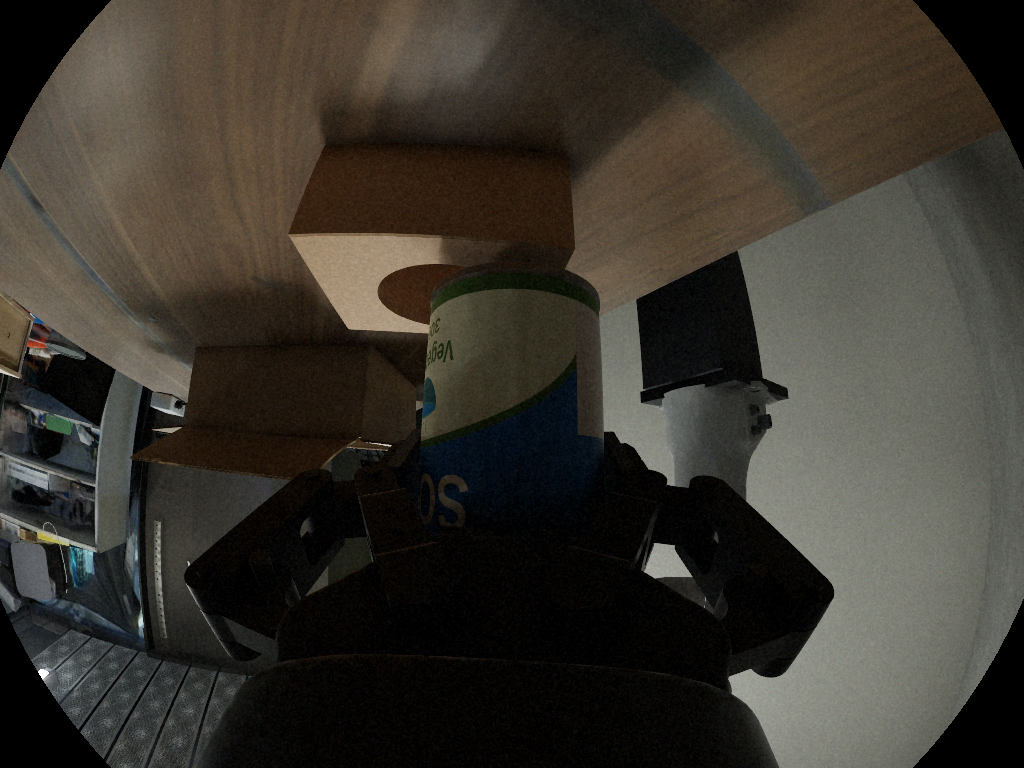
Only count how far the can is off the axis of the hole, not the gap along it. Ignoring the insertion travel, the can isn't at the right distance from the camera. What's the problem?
It's too close to the camera.
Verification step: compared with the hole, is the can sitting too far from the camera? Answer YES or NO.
NO
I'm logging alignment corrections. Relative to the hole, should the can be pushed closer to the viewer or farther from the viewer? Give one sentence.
It should be pushed farther from the viewer.
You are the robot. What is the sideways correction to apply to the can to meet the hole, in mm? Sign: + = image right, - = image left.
-30 mm
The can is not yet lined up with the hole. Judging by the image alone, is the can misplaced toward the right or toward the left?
Toward the right
